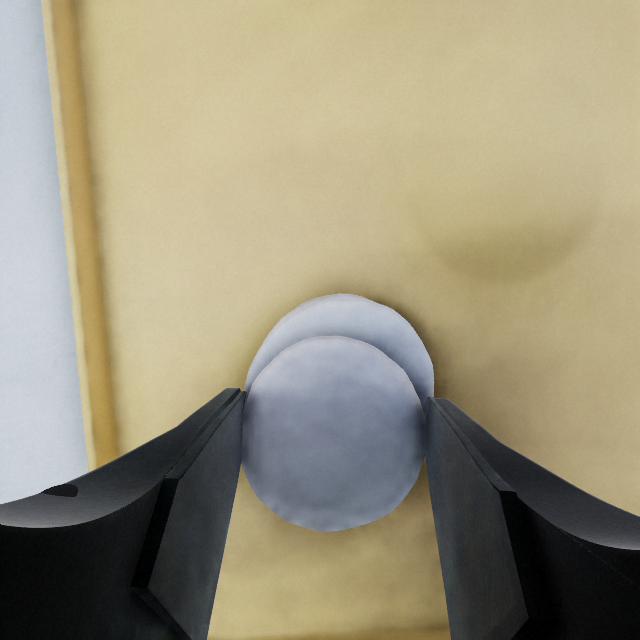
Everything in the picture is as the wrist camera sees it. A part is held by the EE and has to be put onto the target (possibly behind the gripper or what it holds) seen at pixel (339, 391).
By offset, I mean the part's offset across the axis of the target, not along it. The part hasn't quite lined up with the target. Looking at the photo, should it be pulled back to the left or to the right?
It should be pulled back to the right.
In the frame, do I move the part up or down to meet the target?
up
